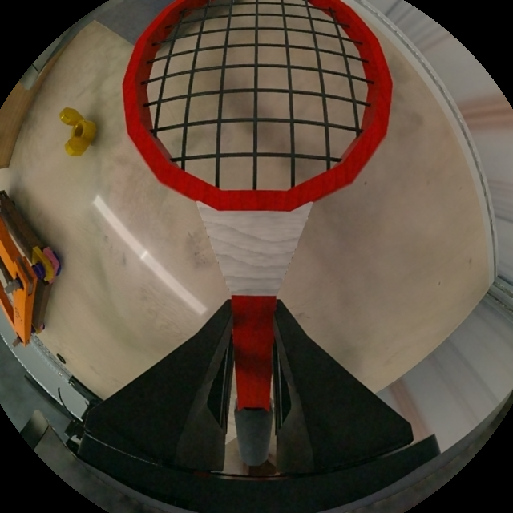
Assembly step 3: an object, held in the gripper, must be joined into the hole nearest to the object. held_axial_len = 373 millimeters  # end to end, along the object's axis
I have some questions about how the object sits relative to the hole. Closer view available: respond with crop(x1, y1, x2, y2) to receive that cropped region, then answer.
crop(210, 390, 320, 500)
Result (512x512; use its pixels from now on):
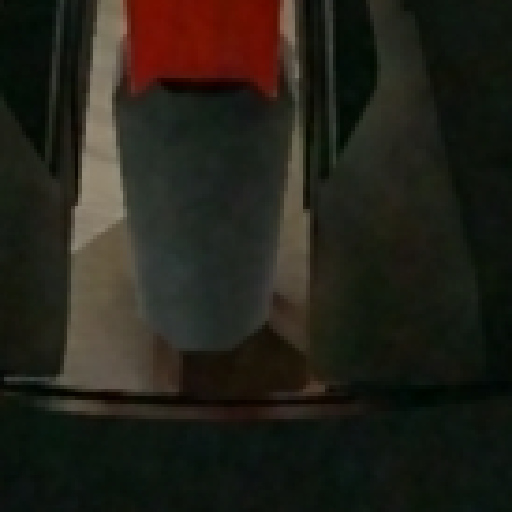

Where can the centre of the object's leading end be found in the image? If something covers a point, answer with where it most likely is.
[204, 300]

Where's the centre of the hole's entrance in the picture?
[240, 360]

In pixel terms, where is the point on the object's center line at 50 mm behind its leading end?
[204, 191]

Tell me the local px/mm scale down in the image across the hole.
4.3

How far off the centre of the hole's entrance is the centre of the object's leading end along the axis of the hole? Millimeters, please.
Can't tell exactly from nearly end-on: roughly 0 to 11 mm. A look from the side would settle it.

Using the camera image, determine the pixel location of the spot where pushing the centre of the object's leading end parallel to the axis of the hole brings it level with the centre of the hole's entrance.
[206, 306]

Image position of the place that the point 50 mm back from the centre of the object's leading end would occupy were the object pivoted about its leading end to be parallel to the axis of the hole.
[184, 228]

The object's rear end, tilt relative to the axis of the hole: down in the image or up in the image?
Up

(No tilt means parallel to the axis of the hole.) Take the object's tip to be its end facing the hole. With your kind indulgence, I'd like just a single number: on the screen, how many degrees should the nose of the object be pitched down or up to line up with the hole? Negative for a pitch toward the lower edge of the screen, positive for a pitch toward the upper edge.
+8°

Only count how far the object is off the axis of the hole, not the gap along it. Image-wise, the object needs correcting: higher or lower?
Lower

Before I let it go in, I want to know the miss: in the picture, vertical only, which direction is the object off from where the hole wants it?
Up

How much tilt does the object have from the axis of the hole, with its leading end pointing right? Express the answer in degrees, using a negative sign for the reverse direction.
-3

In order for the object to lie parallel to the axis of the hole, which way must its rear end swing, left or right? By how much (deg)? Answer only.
Left, 3°

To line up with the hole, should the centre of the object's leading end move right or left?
Right

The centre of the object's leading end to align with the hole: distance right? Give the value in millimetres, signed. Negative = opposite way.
6.4
